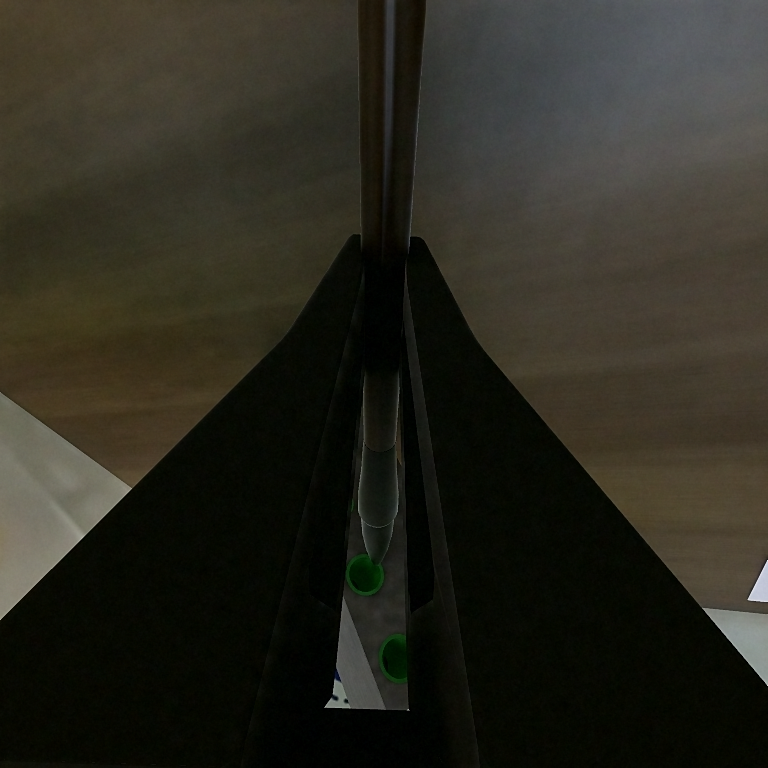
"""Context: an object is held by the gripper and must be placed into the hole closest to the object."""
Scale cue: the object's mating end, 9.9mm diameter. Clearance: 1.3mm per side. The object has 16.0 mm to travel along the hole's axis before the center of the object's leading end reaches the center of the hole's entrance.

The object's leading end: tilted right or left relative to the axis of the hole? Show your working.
Leading end at (376, 564)
50 mm back along its center line: (378, 489)
If it were straight, that would be at (430, 515)
The difference has a component of 48.3 px left
At about 3.43 px/mm, that's 48.3 / 3.43 = 14.1 mm
Its rear end leans asin(14.1 / 50) = 16° that way, so its leading end points right
Answer: right
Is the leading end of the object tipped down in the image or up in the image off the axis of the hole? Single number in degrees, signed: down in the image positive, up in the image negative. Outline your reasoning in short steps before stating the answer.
Leading end at (376, 564)
50 mm back along its center line: (378, 489)
If it were straight, that would be at (430, 515)
The difference has a component of 23.6 px up in the image
At about 3.47 px/mm, that's 23.6 / 3.47 = 6.8 mm
Its rear end leans asin(6.8 / 50) = 8° that way, so its leading end points down in the image
Answer: +8
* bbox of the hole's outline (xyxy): [349, 557, 380, 591]
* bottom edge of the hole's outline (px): (364, 591)
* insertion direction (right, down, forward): [-0.31, 0.57, 0.76]
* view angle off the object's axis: 23°
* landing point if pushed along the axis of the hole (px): (364, 575)
